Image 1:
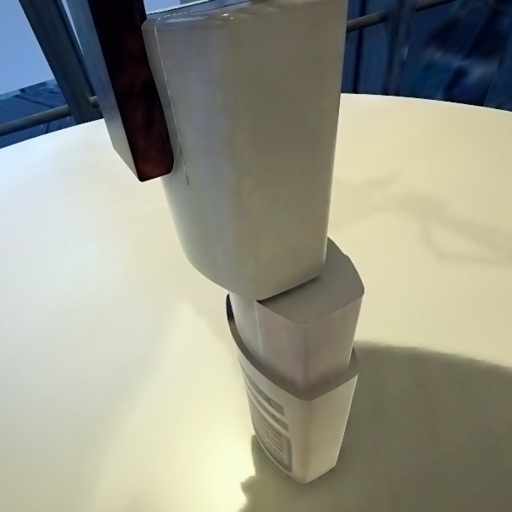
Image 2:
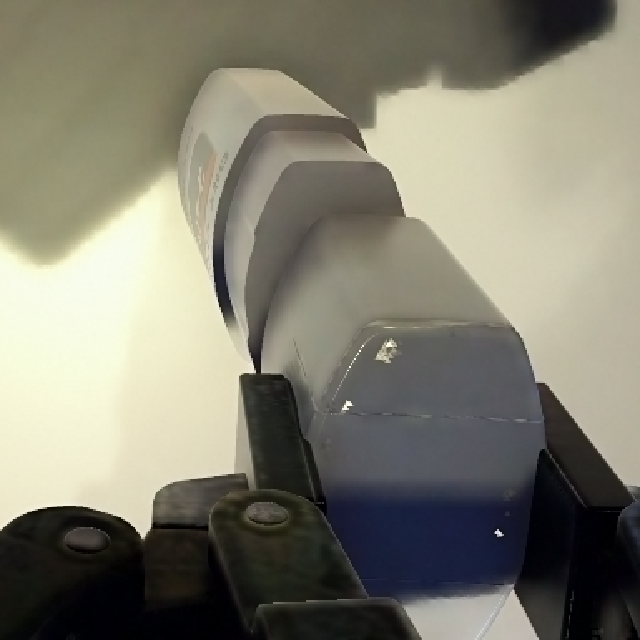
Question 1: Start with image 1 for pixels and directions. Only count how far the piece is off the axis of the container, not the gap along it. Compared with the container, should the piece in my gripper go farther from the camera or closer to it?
It should go closer to the camera.
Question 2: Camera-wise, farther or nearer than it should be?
Farther
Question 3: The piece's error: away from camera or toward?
Away from the camera.
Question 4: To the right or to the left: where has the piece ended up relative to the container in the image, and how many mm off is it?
To the left, 9.0 mm
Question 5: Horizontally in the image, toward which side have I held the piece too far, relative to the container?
The left.
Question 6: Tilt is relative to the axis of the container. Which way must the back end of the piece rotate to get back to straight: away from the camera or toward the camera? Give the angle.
Toward the camera, 4.0°
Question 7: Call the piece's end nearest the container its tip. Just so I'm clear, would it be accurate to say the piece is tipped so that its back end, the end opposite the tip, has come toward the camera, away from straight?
No
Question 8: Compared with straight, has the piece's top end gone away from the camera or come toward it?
Away
